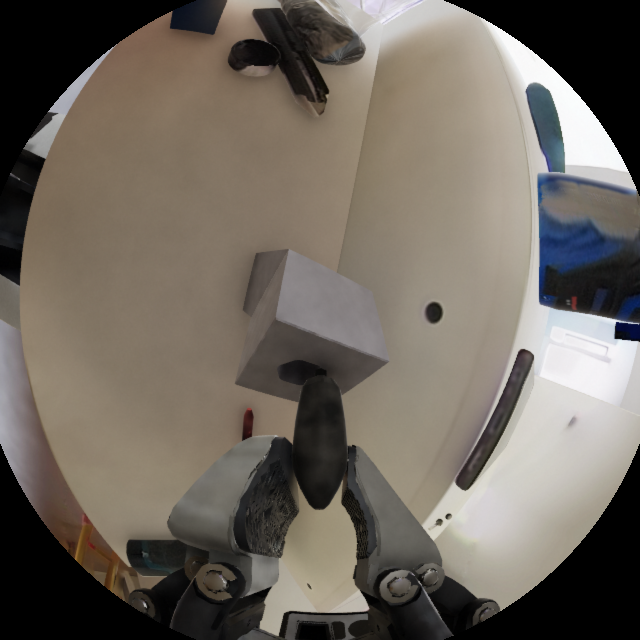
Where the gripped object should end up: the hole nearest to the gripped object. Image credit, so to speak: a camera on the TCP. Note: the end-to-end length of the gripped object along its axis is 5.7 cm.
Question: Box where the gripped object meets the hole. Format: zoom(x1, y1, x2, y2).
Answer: zoom(190, 310, 430, 550)
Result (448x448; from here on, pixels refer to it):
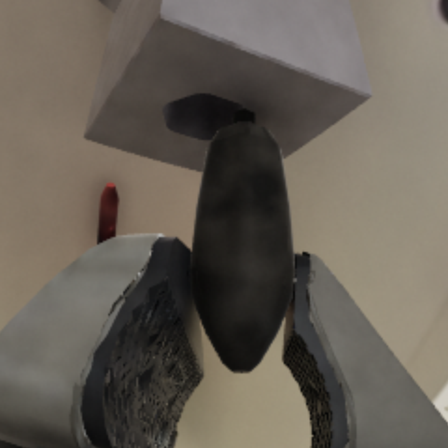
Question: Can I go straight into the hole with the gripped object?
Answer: No. Swing the gripped object's back end 10° away from the viewer, pivoting on its leading end. Shift the gripped object 9.2 mm to the left and 2.7 mm away from the viewer. Then slide it straight in.
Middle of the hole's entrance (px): [205, 118]
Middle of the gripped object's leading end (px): [244, 117]
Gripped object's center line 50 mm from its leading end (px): [241, 332]
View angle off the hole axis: 58°
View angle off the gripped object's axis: 48°
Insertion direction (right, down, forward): [-0.01, -0.71, 0.70]
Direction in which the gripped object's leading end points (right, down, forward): [0.01, -0.57, 0.82]
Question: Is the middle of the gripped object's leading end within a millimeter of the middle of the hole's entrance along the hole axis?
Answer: Yes
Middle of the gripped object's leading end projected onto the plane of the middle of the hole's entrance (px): [244, 113]
